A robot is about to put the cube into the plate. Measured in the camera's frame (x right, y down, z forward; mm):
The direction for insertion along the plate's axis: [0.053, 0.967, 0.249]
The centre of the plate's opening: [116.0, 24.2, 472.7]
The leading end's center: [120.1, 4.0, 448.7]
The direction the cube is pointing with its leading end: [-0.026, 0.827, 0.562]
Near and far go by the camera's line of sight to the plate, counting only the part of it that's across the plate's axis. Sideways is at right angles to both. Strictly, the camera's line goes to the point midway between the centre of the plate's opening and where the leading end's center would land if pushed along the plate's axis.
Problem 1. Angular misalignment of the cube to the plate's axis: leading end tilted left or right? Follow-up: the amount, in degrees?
9° left
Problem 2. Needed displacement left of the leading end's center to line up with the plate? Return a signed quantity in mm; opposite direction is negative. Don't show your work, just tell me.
10
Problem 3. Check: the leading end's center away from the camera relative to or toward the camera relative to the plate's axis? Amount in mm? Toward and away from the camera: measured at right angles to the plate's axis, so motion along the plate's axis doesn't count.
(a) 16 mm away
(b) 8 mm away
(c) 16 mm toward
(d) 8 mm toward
c
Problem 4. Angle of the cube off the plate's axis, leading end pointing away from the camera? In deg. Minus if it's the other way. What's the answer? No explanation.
18
